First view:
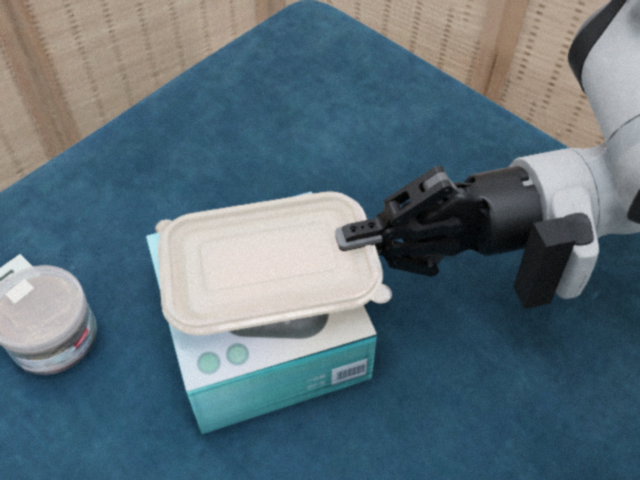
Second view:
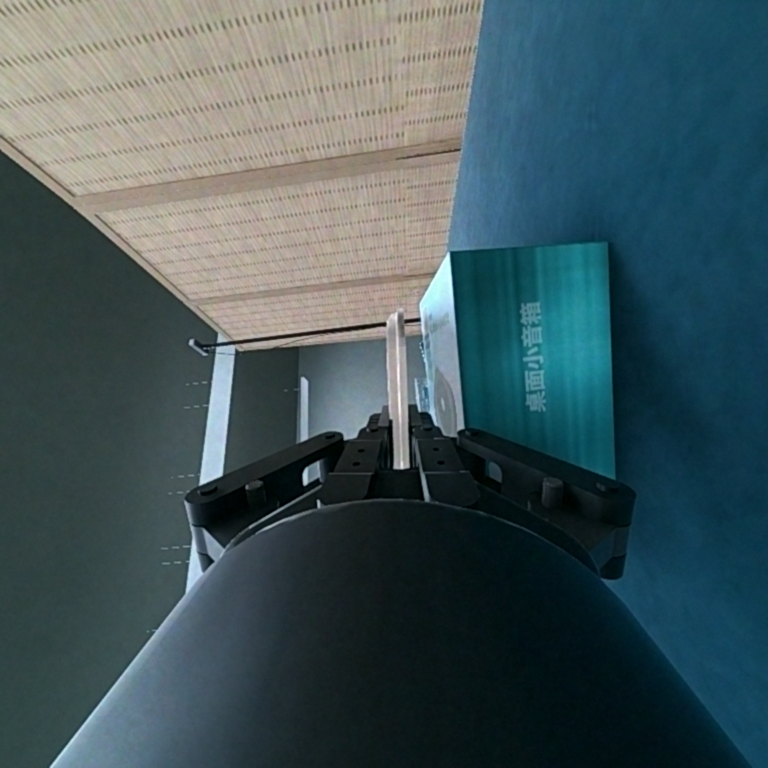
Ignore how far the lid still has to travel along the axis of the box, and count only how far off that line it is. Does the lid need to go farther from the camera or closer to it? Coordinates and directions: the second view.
Farther from the camera, by 13 mm.

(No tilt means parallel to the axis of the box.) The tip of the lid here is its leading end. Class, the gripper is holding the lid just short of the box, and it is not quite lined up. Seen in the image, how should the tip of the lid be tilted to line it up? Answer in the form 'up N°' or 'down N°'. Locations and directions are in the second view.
up 4°
